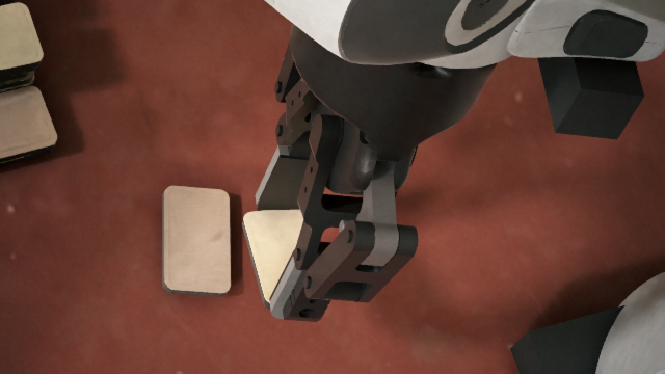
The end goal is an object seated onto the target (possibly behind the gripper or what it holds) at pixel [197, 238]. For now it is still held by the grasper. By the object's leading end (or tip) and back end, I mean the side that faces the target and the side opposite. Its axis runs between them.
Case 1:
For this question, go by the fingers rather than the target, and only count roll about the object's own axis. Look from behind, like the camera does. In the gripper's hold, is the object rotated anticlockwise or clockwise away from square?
It's rotated anticlockwise by 6 degrees.
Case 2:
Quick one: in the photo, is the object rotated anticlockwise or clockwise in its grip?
It's rotated anticlockwise in its grip.
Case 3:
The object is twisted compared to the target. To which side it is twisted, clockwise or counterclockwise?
Counterclockwise
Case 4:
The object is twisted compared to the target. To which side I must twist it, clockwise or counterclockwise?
Clockwise
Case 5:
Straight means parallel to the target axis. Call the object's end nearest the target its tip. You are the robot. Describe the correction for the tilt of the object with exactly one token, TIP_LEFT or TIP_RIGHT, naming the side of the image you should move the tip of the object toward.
TIP_LEFT
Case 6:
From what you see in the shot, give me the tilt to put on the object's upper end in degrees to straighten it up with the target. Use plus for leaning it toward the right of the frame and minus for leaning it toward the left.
7°
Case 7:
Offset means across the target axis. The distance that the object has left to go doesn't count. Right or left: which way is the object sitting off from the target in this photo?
right
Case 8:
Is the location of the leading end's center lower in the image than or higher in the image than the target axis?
lower
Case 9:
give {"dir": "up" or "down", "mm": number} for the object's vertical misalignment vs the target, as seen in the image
{"dir": "down", "mm": 19.9}
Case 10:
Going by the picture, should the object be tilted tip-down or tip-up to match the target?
tip-up
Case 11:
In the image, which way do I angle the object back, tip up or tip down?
Tip up
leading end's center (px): [286, 261]
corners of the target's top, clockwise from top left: [163, 183], [230, 189], [231, 294], [164, 289]
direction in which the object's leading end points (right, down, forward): [-0.14, 0.62, 0.77]
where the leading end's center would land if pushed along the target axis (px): [265, 289]
